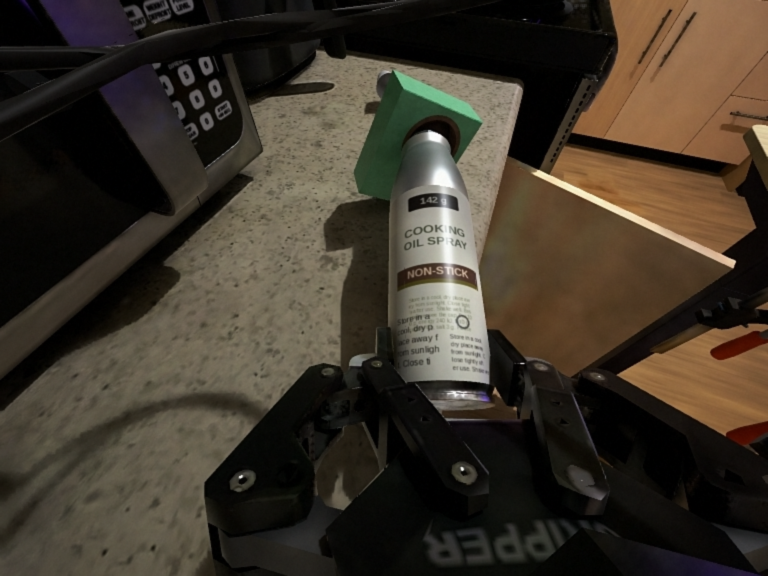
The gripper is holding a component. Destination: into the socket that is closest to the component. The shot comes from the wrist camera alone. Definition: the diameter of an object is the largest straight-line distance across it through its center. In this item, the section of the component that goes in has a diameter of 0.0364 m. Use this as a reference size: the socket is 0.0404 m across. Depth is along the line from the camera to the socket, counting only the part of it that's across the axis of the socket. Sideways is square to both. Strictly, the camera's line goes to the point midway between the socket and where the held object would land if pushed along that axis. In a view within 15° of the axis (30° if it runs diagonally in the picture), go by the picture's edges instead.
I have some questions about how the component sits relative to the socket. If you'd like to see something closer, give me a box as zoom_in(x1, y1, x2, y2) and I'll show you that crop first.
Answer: zoom_in(330, 70, 580, 320)
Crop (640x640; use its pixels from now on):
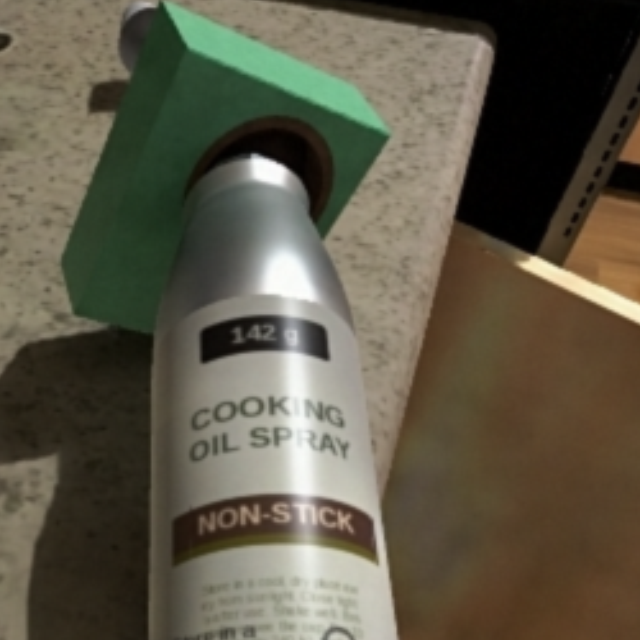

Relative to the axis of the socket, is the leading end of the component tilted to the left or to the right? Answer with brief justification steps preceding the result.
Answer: Leading end at (243,190)
50 mm back along its center line: (251,319)
If it were straight, that would be at (296,293)
The difference has a component of 52.6 px to the left
At about 3.97 px/mm, that's 52.6 / 3.97 = 13.2 mm
Its back end leans asin(13.2 / 50) = 15° that way, so its leading end points to the right
=> right

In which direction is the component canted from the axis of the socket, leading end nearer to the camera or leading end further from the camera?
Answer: nearer

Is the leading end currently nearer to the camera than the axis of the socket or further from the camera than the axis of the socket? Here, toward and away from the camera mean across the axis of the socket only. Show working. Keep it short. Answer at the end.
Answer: Leading end at (243,190), socket at (258,196)
Gap along the axis ≈ 4.2 mm
Pushed straight in, it lands at (239,182)
Its miss has a component of 22.2 px nearer to the camera
Scale that way ≈ 2.86 px/mm
Offset = 22.2 / 2.86 = 7.8 mm
=> nearer

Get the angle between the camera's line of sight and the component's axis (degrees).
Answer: 39°

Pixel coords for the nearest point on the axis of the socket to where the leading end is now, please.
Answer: (262,204)

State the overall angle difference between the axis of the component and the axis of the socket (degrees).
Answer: 15°
